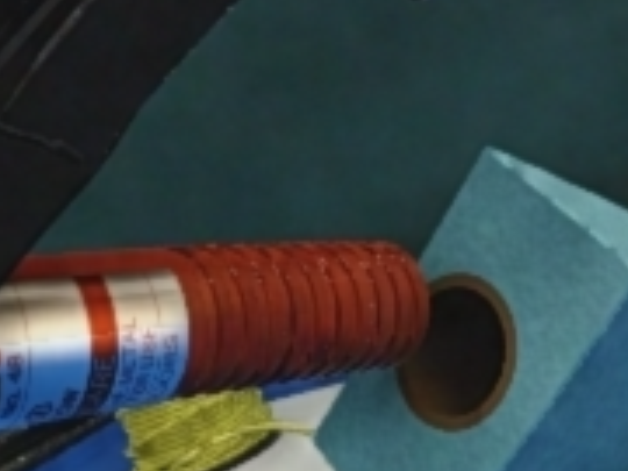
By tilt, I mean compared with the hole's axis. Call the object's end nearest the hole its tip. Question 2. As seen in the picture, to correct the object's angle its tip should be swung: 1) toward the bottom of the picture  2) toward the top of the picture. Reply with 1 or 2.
1

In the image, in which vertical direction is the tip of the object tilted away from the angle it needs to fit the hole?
Up

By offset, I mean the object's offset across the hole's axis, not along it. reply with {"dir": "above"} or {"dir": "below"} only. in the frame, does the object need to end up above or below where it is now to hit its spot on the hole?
{"dir": "below"}

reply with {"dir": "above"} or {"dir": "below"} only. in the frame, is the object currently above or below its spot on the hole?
{"dir": "above"}

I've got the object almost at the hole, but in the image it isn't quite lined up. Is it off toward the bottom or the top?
top

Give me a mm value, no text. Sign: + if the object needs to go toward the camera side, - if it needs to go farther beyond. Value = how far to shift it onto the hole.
6.1
